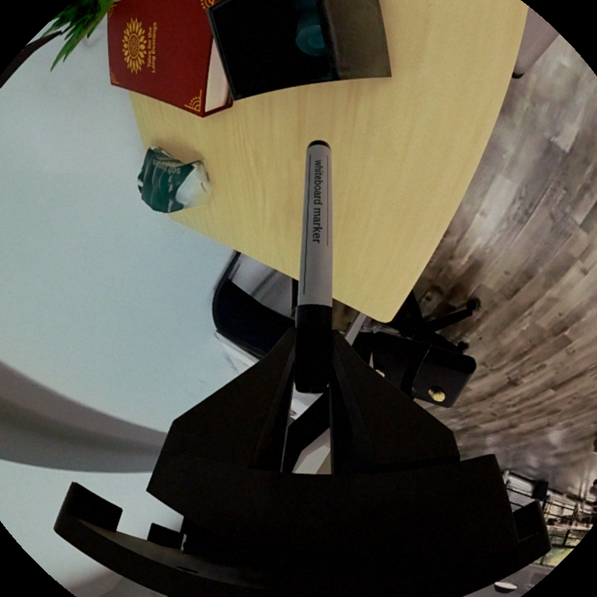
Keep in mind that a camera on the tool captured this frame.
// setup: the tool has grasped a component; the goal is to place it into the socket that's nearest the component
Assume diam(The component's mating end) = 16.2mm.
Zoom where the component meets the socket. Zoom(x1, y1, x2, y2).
zoom(220, 0, 510, 290)
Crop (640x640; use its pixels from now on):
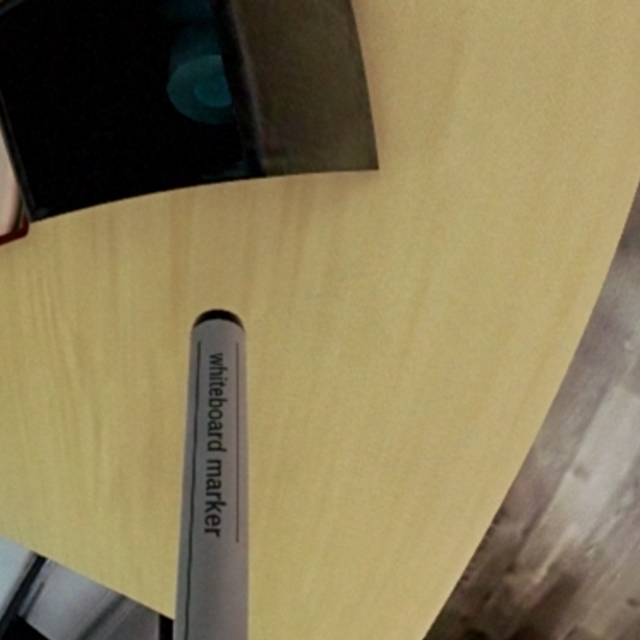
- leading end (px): [218, 324]
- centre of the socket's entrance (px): [217, 91]
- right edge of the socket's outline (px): [239, 91]
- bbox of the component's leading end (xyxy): [192, 306, 243, 342]
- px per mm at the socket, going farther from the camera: 1.8
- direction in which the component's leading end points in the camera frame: [0.05, -0.97, 0.23]
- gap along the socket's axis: 122 mm
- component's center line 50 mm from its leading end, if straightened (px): [216, 482]
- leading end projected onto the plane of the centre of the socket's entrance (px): [217, 98]
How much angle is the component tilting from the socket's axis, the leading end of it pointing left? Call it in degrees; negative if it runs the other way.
-0.2
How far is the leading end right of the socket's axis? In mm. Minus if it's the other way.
0
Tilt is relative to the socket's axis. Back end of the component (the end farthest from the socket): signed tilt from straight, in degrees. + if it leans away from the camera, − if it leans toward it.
-14.1°
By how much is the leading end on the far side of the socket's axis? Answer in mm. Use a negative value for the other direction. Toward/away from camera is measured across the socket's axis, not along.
4
